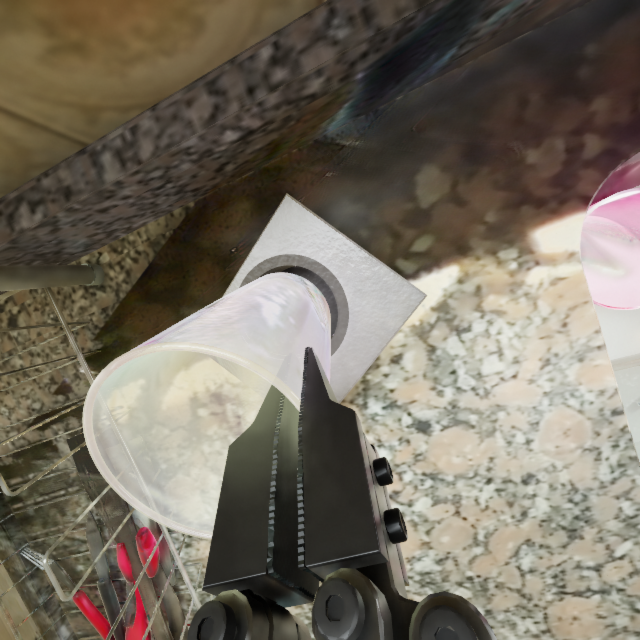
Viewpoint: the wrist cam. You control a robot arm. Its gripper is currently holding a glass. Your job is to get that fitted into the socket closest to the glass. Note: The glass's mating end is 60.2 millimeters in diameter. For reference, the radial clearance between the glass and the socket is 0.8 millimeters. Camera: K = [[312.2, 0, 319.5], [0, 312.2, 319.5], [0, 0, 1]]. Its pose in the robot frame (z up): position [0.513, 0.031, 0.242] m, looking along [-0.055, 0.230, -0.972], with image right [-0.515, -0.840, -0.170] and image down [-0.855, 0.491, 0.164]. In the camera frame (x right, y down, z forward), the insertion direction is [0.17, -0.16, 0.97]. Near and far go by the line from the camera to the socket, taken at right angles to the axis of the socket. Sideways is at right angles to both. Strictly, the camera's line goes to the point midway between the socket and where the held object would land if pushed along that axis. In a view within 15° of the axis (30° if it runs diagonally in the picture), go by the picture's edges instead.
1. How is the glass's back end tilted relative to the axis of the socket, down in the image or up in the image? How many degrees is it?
12° down

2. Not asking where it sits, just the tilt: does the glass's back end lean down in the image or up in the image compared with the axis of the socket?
down

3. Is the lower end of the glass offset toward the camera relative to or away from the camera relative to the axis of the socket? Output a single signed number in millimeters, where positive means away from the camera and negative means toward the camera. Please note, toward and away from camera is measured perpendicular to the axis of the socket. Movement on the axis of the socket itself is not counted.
0

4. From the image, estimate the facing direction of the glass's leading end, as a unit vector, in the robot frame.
[0.20, -0.05, -0.98]

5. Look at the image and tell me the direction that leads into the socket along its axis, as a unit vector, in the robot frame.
[0.00, 0.00, -1.00]

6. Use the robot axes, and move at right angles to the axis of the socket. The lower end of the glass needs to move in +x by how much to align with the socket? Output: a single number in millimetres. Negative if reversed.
0
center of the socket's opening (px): (290, 314)
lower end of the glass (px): (285, 316)
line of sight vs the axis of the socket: 17°
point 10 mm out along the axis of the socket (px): (285, 316)
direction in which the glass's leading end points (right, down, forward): [0.11, -0.36, 0.93]
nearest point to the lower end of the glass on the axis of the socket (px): (284, 317)
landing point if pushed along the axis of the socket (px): (290, 313)
